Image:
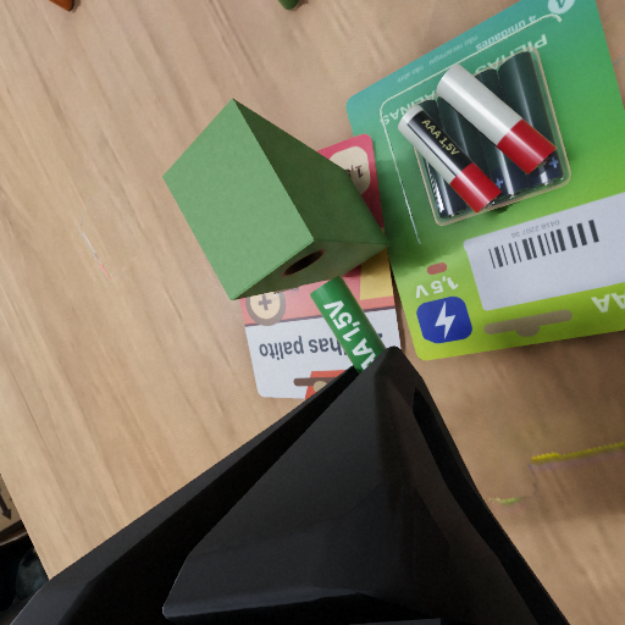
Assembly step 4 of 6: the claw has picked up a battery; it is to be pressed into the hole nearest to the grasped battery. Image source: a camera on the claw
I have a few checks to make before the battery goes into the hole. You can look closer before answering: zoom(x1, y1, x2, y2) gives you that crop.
zoom(170, 200, 390, 420)
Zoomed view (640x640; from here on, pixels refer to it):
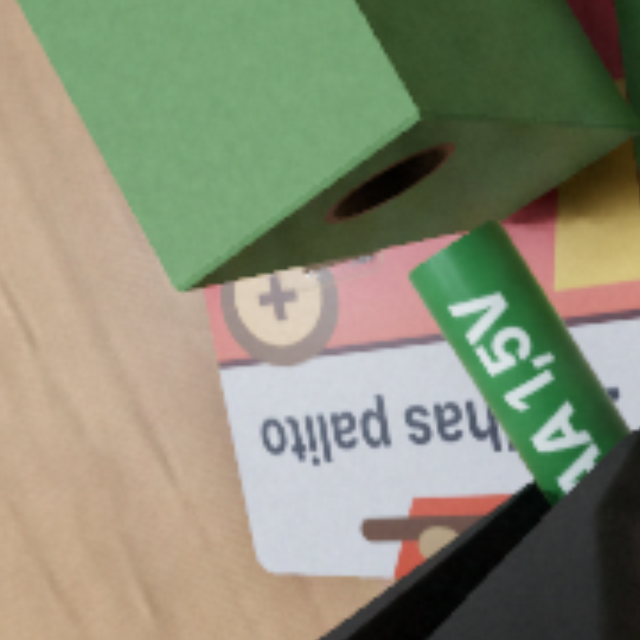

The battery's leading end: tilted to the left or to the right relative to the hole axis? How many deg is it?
Left, 2°

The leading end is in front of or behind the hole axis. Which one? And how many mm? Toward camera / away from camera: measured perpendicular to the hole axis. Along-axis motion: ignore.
0 mm
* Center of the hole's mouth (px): (390, 184)
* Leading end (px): (450, 244)
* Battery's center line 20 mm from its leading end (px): (563, 423)
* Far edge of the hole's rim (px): (397, 195)
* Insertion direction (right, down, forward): [-0.49, -0.87, 0.07]
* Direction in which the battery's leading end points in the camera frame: [-0.53, -0.85, -0.01]
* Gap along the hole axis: 8 mm
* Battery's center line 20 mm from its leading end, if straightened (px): (556, 430)
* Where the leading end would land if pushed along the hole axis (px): (410, 174)
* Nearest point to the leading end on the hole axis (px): (431, 255)
